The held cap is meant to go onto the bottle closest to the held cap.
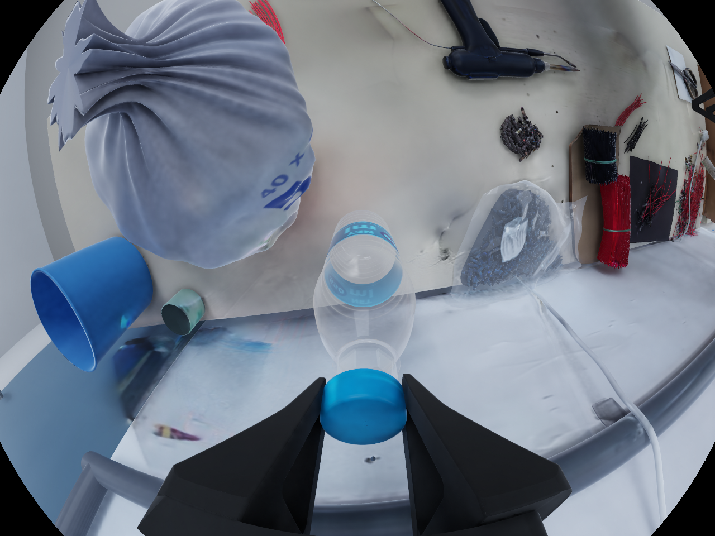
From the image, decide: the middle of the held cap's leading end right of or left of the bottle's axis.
left

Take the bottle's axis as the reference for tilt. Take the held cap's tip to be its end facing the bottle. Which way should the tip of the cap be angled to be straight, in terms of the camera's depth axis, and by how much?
Toward the camera, 2°

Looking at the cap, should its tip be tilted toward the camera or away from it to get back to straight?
toward
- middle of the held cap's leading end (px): [363, 397]
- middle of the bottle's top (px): [367, 386]
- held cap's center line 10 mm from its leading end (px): [363, 415]
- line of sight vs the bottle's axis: 48°
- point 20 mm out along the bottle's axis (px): [368, 424]
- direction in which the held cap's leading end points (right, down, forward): [0.00, -0.36, 0.93]
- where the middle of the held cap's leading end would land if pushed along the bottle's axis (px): [362, 385]
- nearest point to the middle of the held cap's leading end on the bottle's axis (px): [367, 397]
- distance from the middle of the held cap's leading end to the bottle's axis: 1.9 mm
